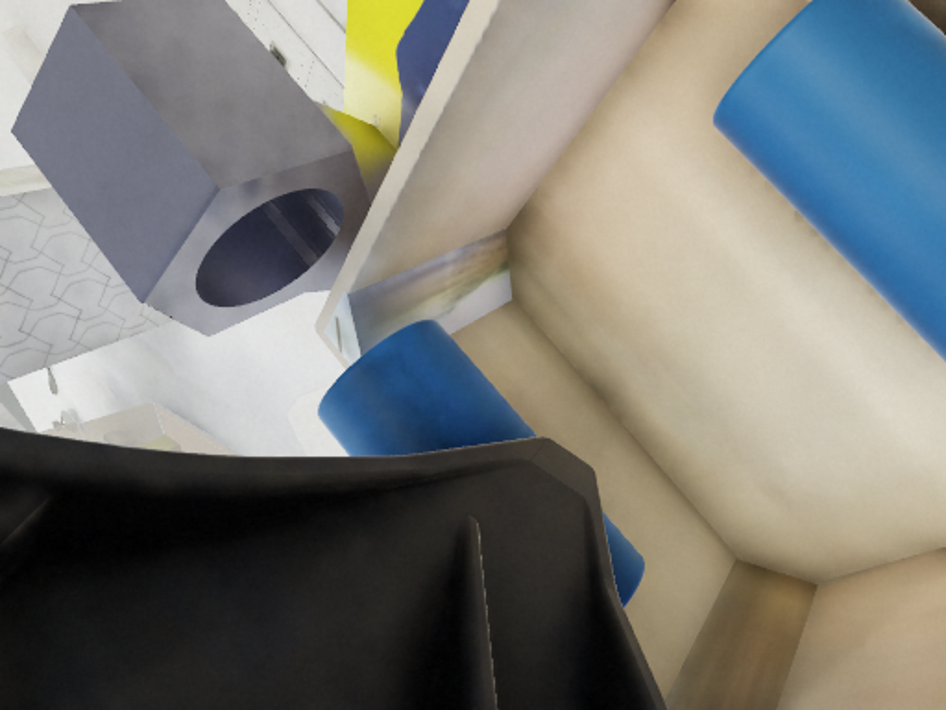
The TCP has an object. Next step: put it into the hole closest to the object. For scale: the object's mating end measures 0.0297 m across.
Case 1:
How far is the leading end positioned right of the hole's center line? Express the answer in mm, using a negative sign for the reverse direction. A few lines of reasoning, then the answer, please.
Leading end at [377, 367], hole at [274, 251]
Gap along the axis ≈ 31.7 mm
Pushed straight in, it lands at [282, 250]
Its miss has a component of 6.4 px right
Scale that way ≈ 4.97 px/mm
Offset = 6.4 / 4.97 = 1.3 mm
Final answer: 1.3
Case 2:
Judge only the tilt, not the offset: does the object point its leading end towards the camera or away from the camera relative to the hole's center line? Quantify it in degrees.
1° away
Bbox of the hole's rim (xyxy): [195, 189, 343, 307]
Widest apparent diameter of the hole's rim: 171 px
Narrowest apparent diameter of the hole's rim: 82 px
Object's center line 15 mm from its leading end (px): [426, 425]
